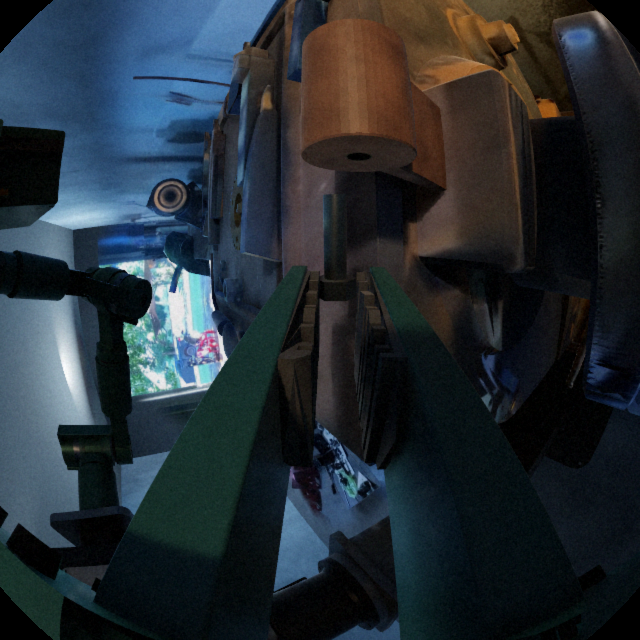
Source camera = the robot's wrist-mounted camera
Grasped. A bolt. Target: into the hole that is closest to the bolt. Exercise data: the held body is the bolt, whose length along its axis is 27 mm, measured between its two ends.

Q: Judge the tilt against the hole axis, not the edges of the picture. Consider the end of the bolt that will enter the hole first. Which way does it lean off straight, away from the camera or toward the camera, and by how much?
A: Toward the camera, 9°
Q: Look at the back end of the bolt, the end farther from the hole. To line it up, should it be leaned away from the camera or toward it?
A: Toward it
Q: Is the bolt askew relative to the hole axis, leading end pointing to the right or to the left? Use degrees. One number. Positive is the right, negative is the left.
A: 0
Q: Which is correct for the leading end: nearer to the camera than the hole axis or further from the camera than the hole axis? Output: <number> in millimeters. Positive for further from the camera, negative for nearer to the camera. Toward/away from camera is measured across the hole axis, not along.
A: -5
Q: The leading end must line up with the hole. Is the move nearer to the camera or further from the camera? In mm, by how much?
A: further, 5 mm
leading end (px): [334, 194]
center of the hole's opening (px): [358, 156]
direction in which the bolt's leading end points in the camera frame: [-0.02, -0.93, -0.37]
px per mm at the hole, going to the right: 3.6
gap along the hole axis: 12 mm
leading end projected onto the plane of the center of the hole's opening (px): [334, 150]
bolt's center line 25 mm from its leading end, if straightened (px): [334, 291]
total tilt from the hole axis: 9°
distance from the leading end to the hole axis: 8 mm
